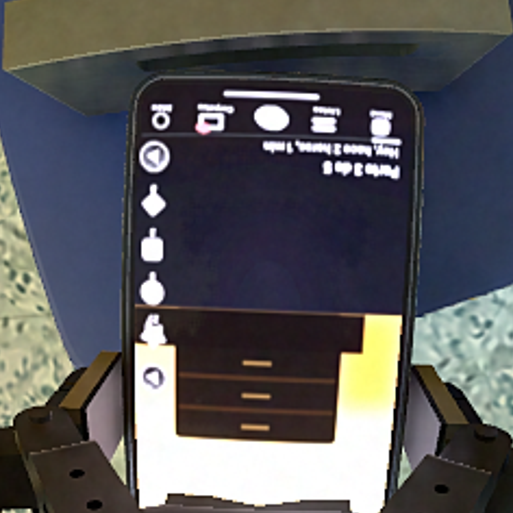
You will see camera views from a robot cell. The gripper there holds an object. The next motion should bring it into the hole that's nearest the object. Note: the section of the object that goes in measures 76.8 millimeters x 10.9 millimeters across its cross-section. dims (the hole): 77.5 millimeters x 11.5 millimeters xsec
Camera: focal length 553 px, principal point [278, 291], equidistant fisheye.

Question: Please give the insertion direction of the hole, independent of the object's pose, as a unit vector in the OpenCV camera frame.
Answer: [-0.07, -0.99, -0.12]
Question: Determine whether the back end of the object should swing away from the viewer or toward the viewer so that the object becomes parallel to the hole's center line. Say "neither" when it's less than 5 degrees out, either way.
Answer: neither
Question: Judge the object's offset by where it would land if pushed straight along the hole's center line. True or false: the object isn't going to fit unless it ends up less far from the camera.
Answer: False
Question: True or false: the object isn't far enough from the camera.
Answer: True
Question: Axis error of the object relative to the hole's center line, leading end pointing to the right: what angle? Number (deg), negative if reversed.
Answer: +7
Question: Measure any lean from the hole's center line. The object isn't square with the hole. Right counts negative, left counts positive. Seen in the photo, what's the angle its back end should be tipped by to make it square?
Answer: -7°
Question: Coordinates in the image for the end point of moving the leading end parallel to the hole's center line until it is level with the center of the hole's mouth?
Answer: [276, 47]
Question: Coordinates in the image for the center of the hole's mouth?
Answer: [278, 53]
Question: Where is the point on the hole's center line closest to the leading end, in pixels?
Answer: [280, 80]
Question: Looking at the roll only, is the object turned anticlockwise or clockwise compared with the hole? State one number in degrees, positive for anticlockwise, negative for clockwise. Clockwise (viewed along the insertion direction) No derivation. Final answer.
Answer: 0
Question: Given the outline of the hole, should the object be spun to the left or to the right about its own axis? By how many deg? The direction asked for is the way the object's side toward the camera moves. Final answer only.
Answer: 0 degrees
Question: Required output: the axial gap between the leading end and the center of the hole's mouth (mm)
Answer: 7.7
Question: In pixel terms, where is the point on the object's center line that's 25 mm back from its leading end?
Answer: [274, 168]
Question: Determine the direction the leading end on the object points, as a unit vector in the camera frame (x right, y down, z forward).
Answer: [0.04, -0.99, -0.12]
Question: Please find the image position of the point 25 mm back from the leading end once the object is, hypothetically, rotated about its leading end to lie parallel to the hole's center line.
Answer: [285, 168]
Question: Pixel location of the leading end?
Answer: [278, 74]
